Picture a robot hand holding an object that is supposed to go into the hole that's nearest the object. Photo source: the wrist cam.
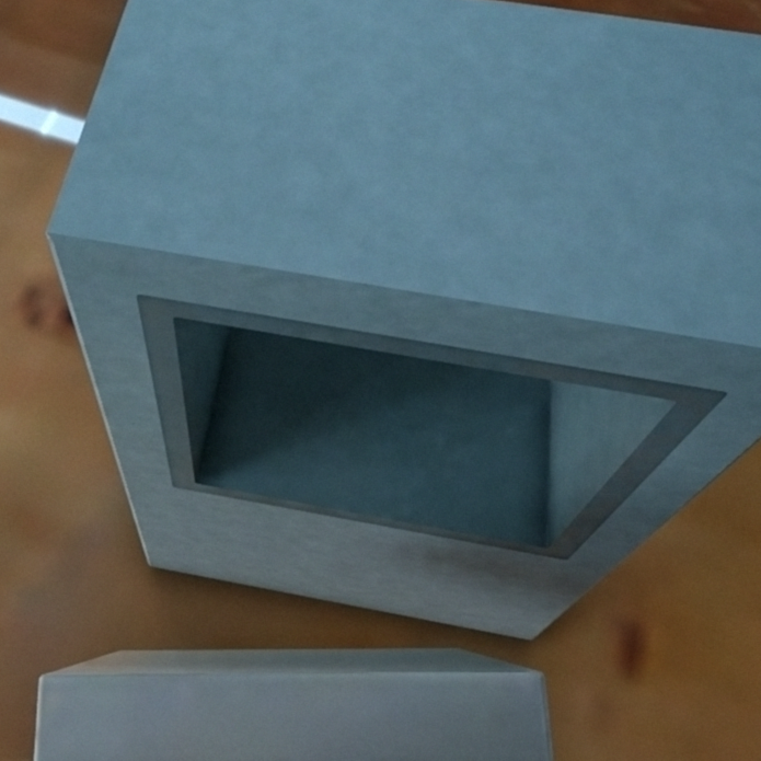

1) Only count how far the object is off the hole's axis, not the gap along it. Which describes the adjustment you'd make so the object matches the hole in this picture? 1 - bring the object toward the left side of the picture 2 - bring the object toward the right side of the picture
2
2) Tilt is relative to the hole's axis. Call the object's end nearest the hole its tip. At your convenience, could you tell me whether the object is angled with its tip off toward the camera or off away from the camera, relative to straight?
Toward
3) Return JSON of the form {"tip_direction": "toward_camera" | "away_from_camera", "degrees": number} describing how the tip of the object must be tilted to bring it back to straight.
{"tip_direction": "away_from_camera", "degrees": 13}
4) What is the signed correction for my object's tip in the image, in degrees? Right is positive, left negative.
10°
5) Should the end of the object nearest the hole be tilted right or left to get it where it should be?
right
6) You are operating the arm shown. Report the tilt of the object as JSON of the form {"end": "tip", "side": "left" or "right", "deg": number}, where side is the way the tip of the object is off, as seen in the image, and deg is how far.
{"end": "tip", "side": "left", "deg": 10}
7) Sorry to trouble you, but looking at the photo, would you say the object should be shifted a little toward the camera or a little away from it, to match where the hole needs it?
toward
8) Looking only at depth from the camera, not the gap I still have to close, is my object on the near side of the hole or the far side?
It's on the far side.
